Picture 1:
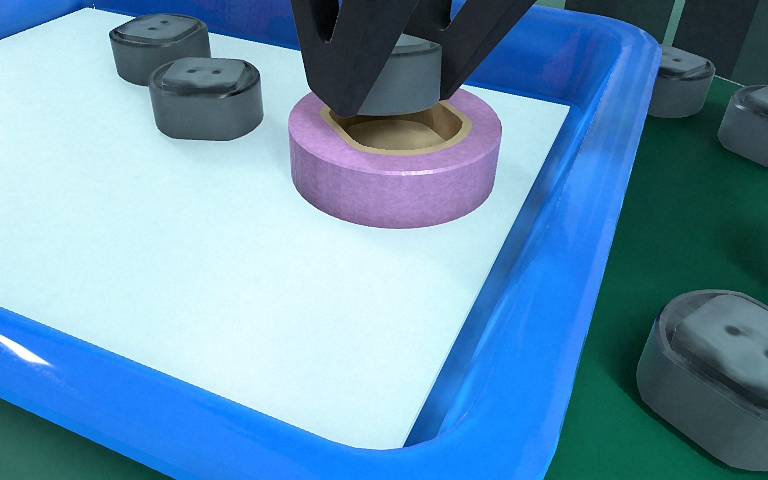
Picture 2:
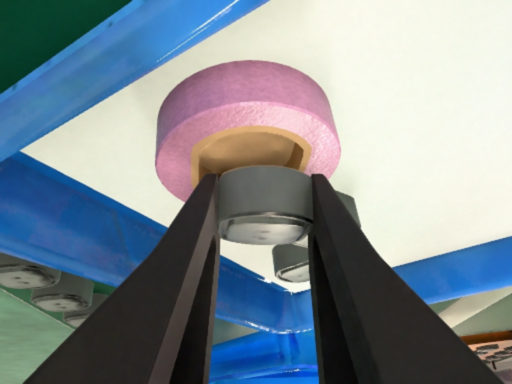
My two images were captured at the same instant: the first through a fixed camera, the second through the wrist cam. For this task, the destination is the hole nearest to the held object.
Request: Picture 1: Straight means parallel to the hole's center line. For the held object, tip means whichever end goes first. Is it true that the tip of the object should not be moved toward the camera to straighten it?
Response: Yes
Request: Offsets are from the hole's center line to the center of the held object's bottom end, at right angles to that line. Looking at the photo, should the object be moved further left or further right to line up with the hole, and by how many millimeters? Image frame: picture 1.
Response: Further right, 4.3 mm
